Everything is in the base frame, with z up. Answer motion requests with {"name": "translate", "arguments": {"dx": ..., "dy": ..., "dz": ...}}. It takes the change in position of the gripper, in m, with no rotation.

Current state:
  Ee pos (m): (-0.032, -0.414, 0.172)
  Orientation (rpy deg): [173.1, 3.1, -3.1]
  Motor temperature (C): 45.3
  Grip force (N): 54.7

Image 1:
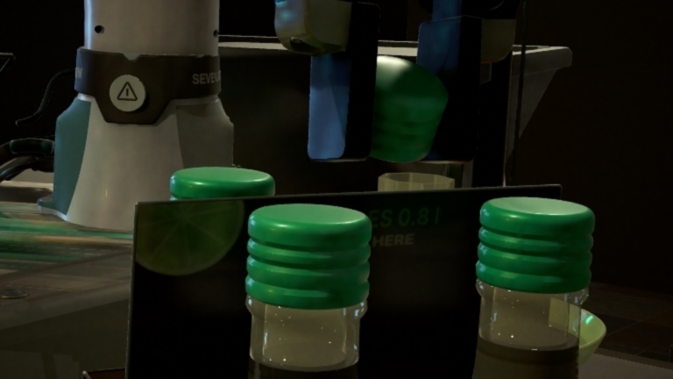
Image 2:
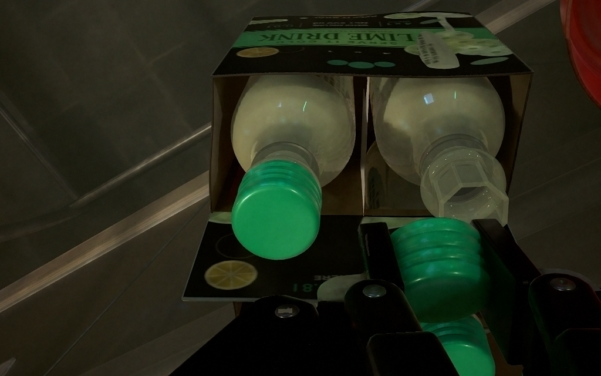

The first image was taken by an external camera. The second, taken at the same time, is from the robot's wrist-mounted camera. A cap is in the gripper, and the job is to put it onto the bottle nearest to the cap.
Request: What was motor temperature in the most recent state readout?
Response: 45.3 C
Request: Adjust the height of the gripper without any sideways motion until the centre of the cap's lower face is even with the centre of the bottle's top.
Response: {"name": "translate", "arguments": {"dx": 0.000, "dy": 0.000, "dz": -0.011}}
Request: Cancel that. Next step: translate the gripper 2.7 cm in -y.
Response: {"name": "translate", "arguments": {"dx": 0.000, "dy": -0.027, "dz": 0.000}}
